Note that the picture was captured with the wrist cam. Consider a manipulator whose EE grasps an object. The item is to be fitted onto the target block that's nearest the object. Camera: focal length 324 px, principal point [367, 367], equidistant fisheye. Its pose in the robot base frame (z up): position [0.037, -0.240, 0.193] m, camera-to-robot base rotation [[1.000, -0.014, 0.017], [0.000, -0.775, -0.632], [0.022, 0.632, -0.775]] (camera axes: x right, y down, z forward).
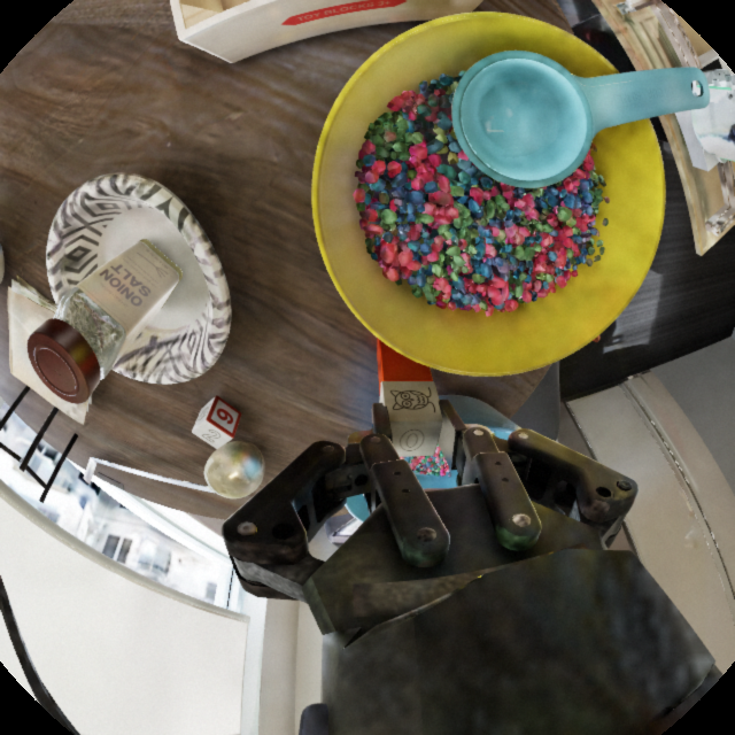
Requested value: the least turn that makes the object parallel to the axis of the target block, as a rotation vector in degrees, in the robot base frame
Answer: [0, -1, 0]
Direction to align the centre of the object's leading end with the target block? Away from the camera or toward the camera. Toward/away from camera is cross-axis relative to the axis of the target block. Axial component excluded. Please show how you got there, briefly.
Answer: Leading end at [405, 399], target block at [406, 399]
Gap along the axis ≈ 1.7 mm
Pushed straight on, it lands at [404, 397]
Its miss has a component of 2.1 px toward the camera
Scale that way ≈ 1.21 px/mm
Offset = 2.1 / 1.21 = 1.7 mm
So: away
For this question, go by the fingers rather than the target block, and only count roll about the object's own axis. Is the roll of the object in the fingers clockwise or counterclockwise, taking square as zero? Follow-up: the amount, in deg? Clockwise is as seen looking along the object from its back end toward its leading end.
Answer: clockwise, 2°
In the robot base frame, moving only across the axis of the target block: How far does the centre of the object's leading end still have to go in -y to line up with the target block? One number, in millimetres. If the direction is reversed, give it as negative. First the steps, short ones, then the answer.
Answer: Move right ≈ 0.7 mm, along [0.98, 0.19, 0.00]
Move away from the camera ≈ 1.7 mm, along [0.19, -0.98, 0.00]
y: 0.7 × 0.19 + 1.7 × -0.98 = -1.5 mm
So: 1.5
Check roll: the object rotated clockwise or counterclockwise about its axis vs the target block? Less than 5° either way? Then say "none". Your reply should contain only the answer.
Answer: none
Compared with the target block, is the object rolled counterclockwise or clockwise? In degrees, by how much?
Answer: clockwise, 2°
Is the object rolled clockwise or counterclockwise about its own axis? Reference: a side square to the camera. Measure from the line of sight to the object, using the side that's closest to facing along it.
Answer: clockwise
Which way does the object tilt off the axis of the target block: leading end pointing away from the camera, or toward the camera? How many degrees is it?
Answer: 0°
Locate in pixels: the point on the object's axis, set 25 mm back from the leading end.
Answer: [410, 433]
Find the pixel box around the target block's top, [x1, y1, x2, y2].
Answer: [380, 380, 433, 416]
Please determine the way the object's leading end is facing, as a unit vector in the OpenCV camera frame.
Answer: [-0.04, -0.63, 0.77]
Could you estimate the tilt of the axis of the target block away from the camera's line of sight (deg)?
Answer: 46°
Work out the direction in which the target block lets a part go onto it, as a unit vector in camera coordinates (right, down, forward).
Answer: [-0.02, -0.63, 0.77]
